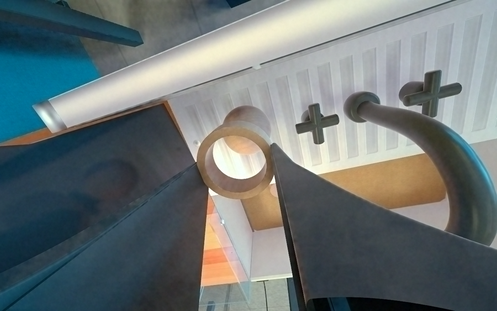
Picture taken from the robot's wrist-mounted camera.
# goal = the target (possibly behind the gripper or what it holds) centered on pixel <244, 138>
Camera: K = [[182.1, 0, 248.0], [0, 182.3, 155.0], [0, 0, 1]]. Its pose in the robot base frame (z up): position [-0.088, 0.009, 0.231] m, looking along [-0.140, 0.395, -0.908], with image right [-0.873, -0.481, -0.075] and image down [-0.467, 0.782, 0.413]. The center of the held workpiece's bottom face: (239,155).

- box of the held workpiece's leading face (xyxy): [205, 120, 274, 185]
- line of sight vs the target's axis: 20 degrees
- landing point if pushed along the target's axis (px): (244,139)

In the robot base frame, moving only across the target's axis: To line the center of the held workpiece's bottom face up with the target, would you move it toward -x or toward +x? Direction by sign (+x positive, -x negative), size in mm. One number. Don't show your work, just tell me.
+0.1

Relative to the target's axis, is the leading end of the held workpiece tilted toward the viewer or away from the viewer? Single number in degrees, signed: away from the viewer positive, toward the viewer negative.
+3

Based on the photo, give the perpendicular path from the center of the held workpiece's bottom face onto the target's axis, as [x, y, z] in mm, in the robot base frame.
[0.1, -0.6, 0.0]

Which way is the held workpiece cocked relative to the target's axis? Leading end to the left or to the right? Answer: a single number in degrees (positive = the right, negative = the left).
+2

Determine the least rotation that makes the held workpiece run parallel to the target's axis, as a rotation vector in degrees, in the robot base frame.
[-2, -2, 0]
